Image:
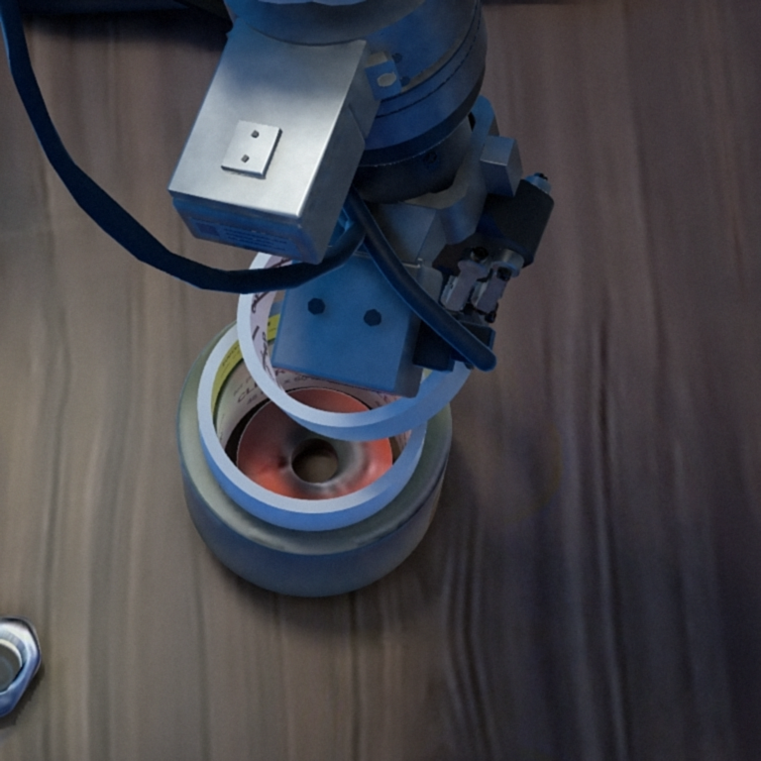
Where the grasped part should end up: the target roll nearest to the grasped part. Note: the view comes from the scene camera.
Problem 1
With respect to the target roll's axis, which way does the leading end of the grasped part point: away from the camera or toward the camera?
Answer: Away

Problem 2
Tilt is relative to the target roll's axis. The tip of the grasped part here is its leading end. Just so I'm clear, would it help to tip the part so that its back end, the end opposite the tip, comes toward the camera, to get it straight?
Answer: No

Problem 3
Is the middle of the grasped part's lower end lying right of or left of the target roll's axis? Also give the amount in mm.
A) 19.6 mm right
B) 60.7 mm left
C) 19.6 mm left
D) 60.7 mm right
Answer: A

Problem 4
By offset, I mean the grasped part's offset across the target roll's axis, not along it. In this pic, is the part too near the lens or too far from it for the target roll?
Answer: Too far

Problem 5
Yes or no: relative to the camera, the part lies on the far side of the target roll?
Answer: Yes

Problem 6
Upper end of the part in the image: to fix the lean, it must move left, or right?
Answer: right

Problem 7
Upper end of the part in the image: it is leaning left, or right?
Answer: left
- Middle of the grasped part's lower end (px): (367, 326)
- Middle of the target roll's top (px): (313, 402)
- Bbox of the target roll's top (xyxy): [196, 296, 429, 513]
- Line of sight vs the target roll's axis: 21°
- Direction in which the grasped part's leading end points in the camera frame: [0.25, 0.28, 0.93]
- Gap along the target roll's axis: 22.2 mm
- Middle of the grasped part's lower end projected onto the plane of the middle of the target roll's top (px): (365, 346)
